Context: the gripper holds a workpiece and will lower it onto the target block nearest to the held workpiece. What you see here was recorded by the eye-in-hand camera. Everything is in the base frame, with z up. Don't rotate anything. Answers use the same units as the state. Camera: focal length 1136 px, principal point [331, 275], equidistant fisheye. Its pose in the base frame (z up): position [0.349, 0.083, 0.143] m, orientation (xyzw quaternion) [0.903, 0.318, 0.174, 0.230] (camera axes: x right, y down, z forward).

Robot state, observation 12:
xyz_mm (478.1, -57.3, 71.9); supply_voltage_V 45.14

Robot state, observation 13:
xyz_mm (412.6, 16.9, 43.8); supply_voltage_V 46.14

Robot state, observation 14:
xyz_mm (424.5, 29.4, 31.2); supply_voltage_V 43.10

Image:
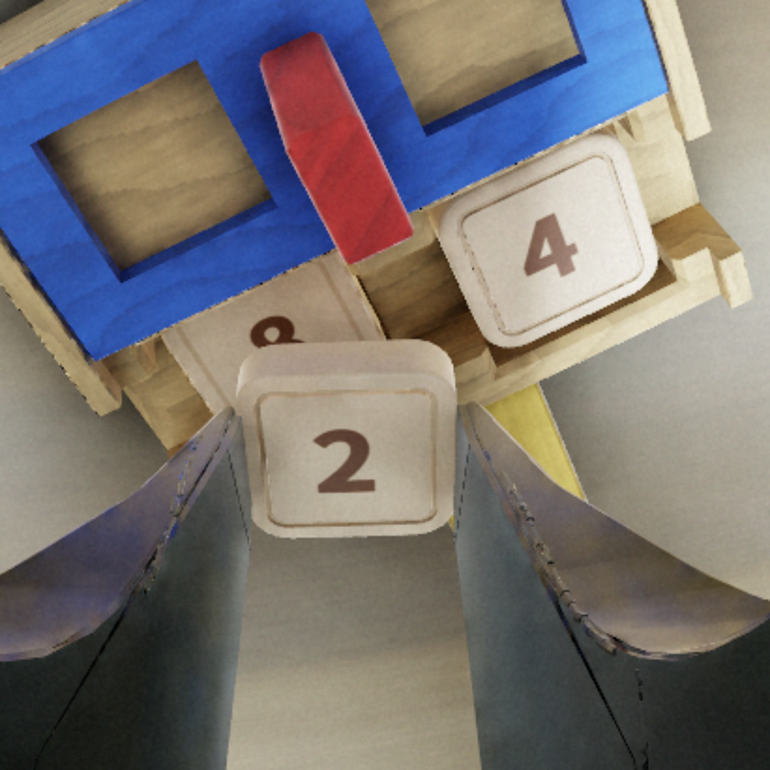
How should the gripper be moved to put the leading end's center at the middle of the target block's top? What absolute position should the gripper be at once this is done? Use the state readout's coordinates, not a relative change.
(416.9, 26.6, 15.1)
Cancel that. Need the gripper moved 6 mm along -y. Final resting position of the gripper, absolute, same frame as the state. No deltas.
(424.5, 23.4, 31.2)
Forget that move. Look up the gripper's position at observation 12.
(478.1, -57.3, 71.9)
